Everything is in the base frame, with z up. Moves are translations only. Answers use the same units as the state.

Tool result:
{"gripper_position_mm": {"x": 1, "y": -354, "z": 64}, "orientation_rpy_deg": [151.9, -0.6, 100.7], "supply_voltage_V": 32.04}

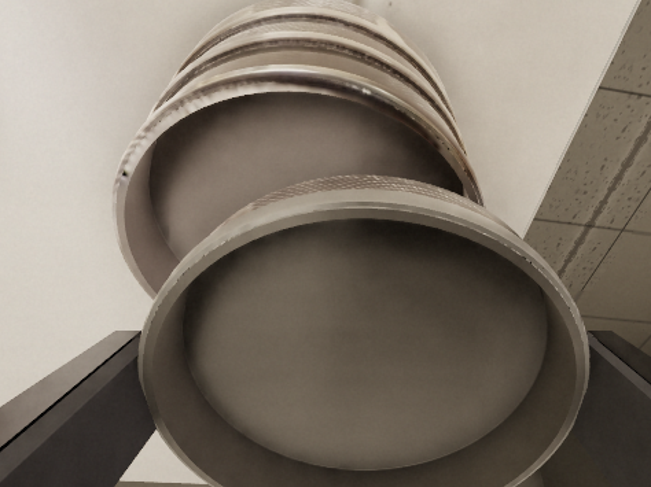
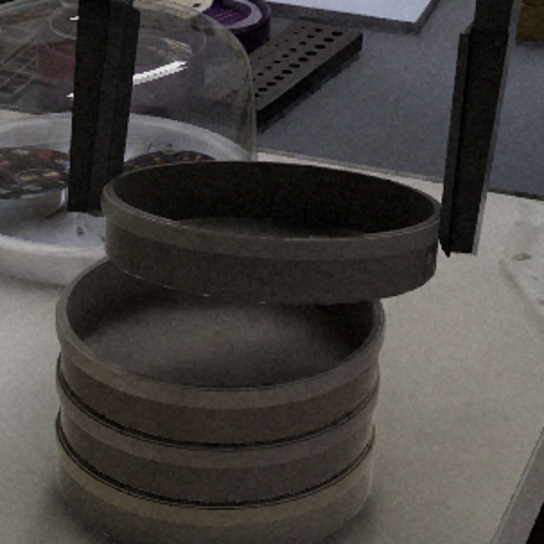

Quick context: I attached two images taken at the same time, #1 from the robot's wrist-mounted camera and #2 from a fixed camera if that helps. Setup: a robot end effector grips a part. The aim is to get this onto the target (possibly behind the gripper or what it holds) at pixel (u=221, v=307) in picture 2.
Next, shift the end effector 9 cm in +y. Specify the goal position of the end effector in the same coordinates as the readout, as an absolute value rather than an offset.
{"x": 1, "y": -264, "z": 64}
